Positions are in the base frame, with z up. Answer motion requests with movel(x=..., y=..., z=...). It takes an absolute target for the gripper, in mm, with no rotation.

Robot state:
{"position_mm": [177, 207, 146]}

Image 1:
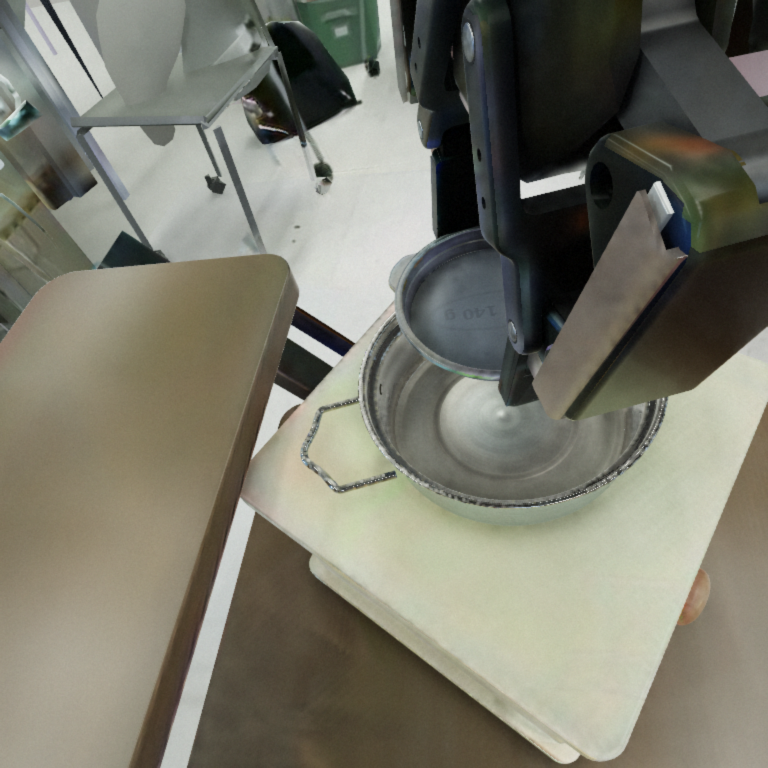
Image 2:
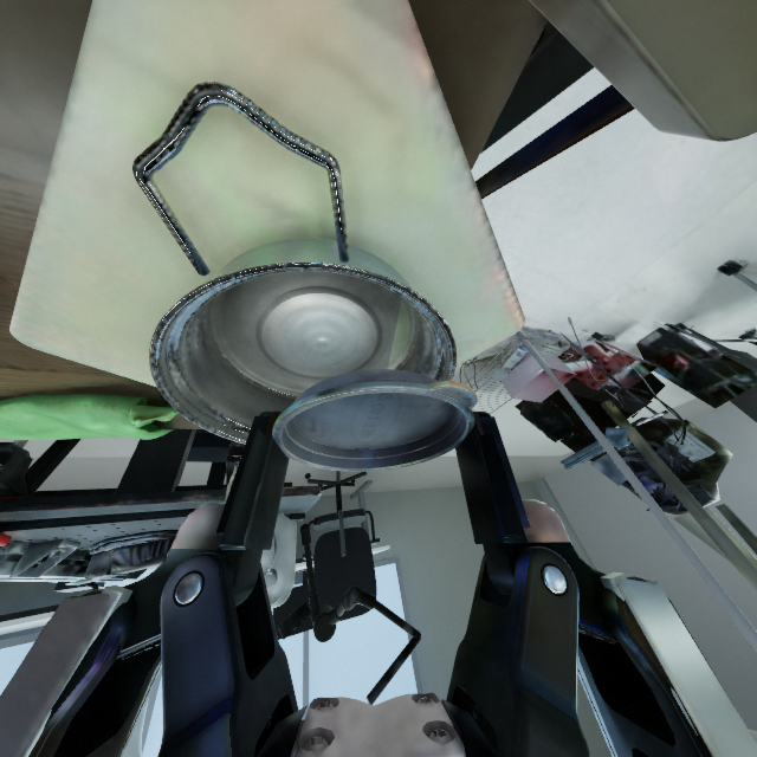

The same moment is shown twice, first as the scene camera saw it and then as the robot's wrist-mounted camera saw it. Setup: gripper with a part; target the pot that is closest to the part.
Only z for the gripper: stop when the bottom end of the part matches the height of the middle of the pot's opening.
movel(x=177, y=207, z=135)
